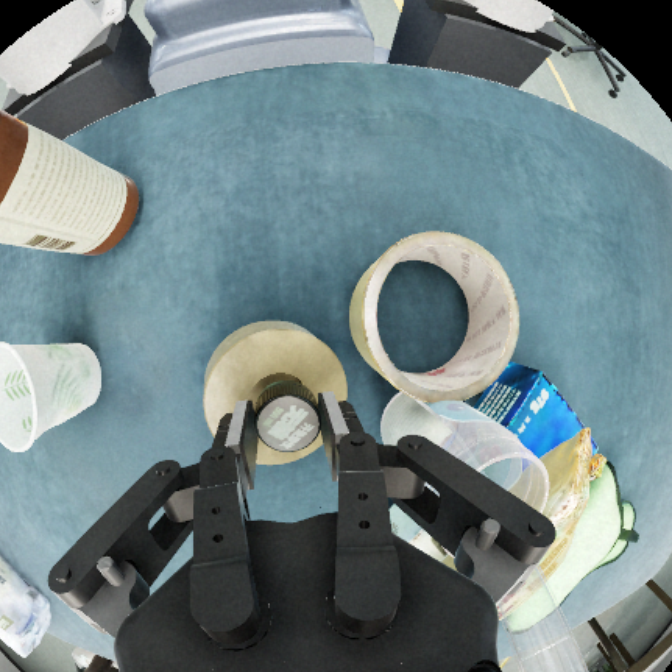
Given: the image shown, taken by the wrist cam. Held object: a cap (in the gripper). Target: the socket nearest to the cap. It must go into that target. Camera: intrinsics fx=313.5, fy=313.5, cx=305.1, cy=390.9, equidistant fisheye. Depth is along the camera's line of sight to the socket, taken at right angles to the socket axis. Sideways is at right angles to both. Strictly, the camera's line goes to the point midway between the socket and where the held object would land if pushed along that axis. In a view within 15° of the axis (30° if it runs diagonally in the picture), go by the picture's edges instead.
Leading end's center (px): (286, 409)
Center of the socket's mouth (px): (278, 403)
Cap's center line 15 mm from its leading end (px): (287, 424)
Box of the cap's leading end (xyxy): [255, 380, 317, 435]
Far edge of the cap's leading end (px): (299, 433)
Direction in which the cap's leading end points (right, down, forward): [-0.08, -0.41, 0.91]
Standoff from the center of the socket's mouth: 9 mm
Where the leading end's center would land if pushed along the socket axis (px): (282, 402)
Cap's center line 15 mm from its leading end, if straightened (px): (294, 422)
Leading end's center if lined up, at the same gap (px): (282, 410)

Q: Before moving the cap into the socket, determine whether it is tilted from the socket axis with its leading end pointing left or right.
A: Right

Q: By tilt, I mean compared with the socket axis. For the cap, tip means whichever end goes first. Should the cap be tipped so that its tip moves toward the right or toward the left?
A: Its tip should move toward the left.
